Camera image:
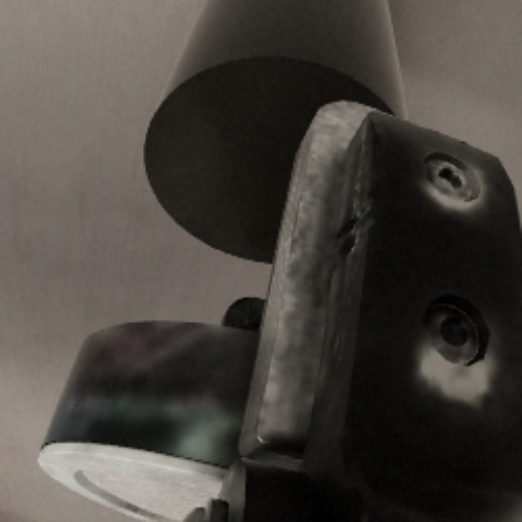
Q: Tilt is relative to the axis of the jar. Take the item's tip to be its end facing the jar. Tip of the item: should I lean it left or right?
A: Left.
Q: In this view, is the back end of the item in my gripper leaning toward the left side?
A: Yes
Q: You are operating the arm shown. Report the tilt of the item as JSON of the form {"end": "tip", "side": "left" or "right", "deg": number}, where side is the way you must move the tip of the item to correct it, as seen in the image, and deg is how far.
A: {"end": "tip", "side": "left", "deg": 5}
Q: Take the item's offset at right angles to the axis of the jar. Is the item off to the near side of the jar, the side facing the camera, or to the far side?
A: far
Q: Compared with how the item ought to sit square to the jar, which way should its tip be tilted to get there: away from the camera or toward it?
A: Away from the camera
